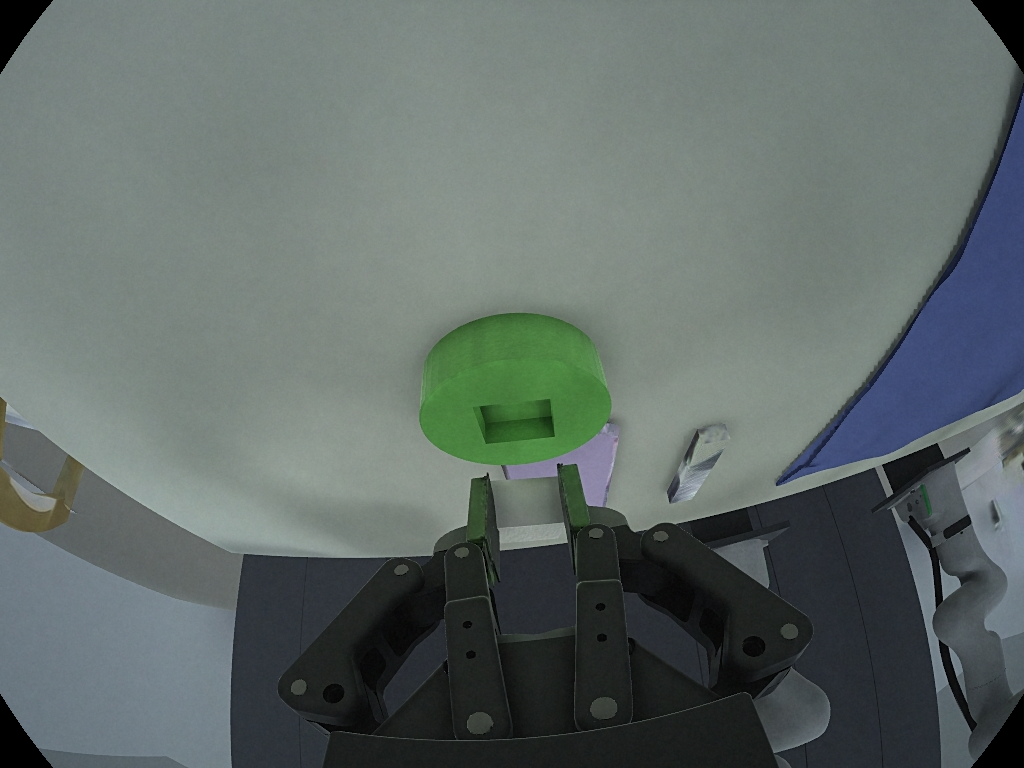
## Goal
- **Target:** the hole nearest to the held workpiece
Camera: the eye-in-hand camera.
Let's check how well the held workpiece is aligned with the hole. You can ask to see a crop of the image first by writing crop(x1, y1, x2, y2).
crop(450, 360, 660, 570)
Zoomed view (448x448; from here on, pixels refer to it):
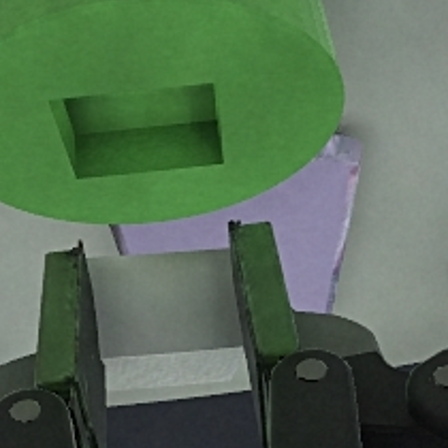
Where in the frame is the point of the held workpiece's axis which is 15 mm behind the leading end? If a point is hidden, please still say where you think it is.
(163, 346)
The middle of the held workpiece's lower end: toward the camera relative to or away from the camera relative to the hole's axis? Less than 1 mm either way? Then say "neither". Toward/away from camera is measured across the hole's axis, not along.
away
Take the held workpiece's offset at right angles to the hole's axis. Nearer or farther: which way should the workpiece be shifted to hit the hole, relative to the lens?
Nearer
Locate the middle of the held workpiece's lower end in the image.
(155, 277)
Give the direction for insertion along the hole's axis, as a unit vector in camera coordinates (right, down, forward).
[-0.07, -0.79, 0.61]
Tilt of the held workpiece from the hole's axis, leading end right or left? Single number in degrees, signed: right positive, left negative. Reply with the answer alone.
-1
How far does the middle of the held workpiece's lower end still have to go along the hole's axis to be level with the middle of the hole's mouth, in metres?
0.0295 m
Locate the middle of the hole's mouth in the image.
(141, 134)
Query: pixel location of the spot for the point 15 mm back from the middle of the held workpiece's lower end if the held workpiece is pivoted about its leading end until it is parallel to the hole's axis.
(161, 345)
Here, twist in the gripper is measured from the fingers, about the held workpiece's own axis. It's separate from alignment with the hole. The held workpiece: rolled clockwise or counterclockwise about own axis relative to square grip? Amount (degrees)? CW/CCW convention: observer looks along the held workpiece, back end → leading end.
10° clockwise
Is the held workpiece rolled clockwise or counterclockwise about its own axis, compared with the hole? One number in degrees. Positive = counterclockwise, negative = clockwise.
-8
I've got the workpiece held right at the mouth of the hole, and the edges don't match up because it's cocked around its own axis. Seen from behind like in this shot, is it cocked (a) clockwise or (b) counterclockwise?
a
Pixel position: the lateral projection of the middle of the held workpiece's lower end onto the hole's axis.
(153, 259)
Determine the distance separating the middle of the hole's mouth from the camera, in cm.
19.0 cm
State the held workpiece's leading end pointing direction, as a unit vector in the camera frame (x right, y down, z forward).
[-0.10, -0.82, 0.57]
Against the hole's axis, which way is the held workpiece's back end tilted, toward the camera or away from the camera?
away
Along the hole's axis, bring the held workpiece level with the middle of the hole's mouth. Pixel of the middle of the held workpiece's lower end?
(143, 156)
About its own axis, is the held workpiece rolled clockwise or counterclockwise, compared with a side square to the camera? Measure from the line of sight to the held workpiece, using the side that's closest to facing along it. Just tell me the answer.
clockwise
